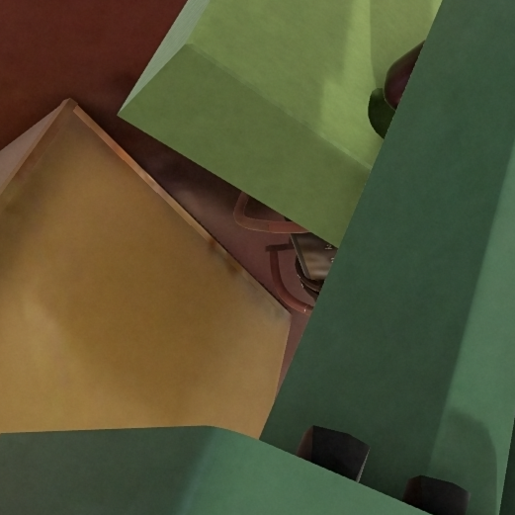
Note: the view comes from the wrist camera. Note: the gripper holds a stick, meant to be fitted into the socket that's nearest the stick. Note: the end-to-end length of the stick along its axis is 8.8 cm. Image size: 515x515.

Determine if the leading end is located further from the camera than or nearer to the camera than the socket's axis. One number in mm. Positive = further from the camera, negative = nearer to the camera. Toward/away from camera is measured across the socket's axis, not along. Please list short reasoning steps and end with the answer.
Leading end at (402, 104), socket at (399, 124)
Gap along the axis ≈ 0.6 mm
Pushed straight in, it lands at (400, 106)
Its miss has a component of 11.5 px further from the camera
Scale that way ≈ 3.16 px/mm
Offset = 11.5 / 3.16 = 3.6 mm
So: 3.6

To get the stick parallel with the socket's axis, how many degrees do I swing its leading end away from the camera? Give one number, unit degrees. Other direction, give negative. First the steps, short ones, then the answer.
If it were straight, the stick would be seen about 58° from end-on
It's seen about 56° from end-on
Its rear end leans 58 - 56 = 2° nearer to the camera, so its leading end points further from the camera
So: -2
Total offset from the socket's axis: 4.4 mm
